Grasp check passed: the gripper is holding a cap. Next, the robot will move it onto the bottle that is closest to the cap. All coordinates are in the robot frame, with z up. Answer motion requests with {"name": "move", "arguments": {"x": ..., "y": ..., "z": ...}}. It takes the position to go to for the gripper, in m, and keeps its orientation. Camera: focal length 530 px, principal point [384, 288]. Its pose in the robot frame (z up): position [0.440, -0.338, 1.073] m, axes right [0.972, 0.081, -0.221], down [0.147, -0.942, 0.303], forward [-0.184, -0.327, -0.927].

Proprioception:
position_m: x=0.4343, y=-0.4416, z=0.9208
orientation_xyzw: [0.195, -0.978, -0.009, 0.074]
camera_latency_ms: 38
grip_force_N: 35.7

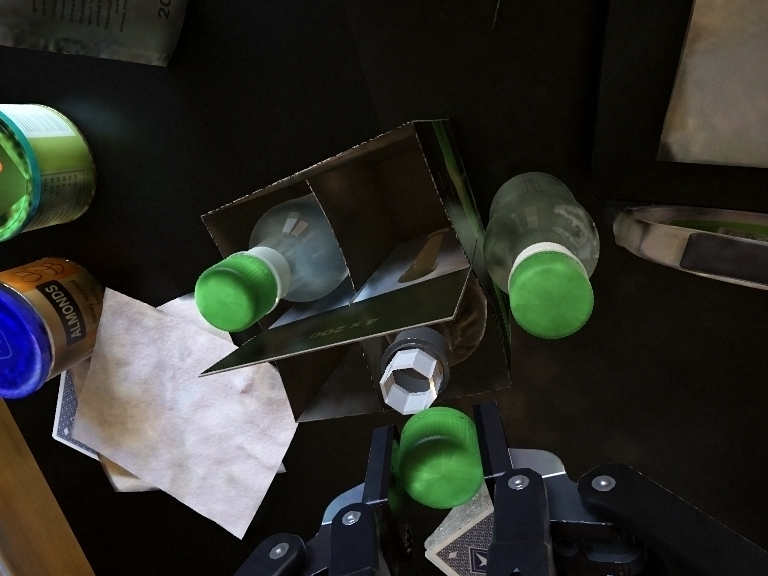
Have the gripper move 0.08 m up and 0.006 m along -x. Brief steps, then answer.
Now at x=0.4343, y=-0.4416, z=0.9208
Move by x=-0.0060, y=0.0000, z=0.0800
x: 0.4343 - 0.0060 = 0.4283
y: -0.4416 + 0.0000 = -0.4416
z: 0.9208 + 0.0800 = 1.0008
Answer: {"name": "move", "arguments": {"x": 0.4283, "y": -0.4416, "z": 1.0008}}
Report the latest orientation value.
[0.195, -0.978, -0.009, 0.074]
